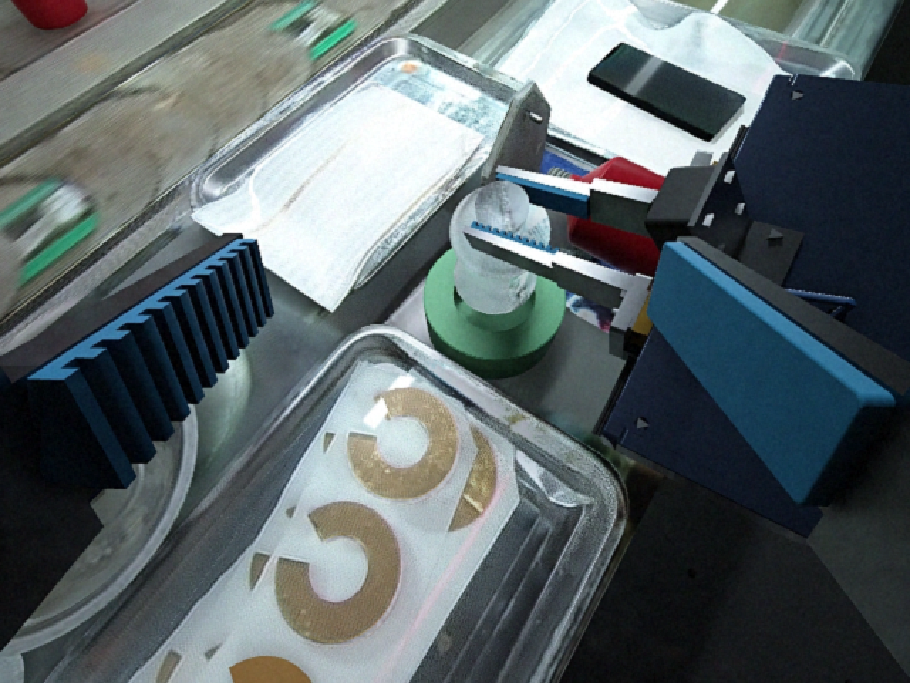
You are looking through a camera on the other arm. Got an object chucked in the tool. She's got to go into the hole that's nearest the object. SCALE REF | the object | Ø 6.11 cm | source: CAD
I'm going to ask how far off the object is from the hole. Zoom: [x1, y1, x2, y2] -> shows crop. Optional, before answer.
[370, 50, 750, 430]
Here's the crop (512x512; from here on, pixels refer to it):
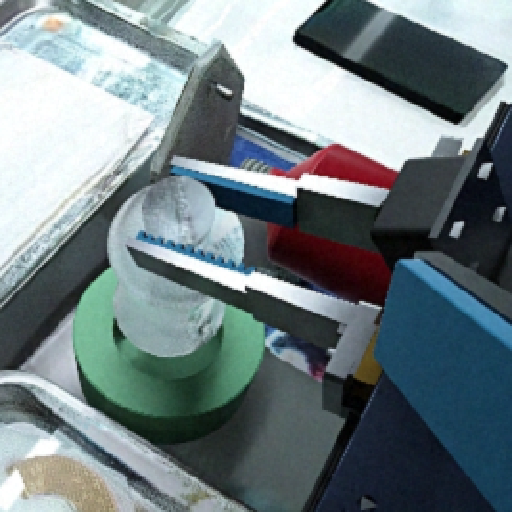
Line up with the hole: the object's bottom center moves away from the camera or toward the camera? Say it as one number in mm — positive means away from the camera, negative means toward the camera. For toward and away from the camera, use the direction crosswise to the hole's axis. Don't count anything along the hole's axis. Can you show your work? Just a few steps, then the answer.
Bottom at (169, 302), hole at (168, 329)
Gap along the axis ≈ 27.2 mm
Pushed straight in, it lands at (166, 327)
Its miss has a component of 1.2 px away from the camera
Scale that way ≈ 1.46 px/mm
Offset = 1.2 / 1.46 = 0.8 mm
Answer: -0.8
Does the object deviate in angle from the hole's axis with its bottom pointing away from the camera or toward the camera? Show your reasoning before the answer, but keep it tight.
If it were straight, the object would be seen about 34° from end-on
It's seen about 18° from end-on
Its top leans 34 - 18 = 16° toward the camera, so its bottom points away from the camera
Answer: away
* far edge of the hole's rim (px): (173, 283)
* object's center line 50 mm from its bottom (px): (172, 269)
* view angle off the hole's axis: 31 degrees
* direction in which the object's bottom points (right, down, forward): [0.06, 0.15, 0.99]
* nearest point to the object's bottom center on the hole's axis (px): (171, 303)
